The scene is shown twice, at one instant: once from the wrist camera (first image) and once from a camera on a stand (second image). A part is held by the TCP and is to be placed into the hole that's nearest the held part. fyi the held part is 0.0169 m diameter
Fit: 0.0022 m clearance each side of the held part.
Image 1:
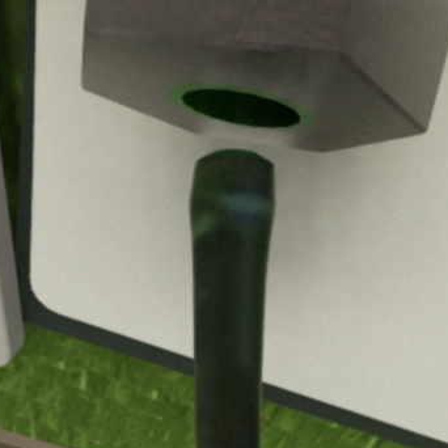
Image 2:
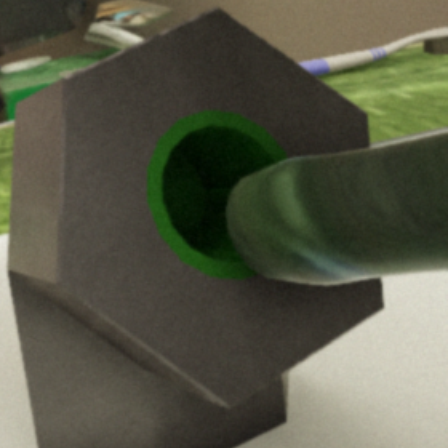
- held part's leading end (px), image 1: (233, 154)
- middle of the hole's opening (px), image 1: (240, 110)
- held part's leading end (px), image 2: (260, 226)
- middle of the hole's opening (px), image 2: (224, 192)
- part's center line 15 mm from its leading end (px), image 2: (339, 215)
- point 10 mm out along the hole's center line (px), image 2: (261, 190)
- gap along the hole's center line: 7 mm
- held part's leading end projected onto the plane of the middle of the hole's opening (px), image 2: (235, 226)
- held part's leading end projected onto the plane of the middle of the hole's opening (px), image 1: (240, 117)
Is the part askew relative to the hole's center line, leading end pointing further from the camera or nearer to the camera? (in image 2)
nearer
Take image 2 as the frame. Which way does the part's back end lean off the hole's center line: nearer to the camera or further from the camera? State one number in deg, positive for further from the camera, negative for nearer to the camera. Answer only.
8
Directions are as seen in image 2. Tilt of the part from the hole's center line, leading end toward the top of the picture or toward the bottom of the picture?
down
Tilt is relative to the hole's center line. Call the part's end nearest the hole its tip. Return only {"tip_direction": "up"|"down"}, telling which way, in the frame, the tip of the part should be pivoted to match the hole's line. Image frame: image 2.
{"tip_direction": "up"}
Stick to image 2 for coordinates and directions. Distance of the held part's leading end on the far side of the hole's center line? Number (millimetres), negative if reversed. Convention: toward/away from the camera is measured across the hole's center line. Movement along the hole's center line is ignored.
1
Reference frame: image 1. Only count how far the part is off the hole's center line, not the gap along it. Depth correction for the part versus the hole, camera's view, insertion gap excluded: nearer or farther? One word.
nearer
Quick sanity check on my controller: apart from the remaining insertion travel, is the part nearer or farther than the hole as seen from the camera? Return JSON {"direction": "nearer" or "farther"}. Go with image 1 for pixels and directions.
{"direction": "farther"}
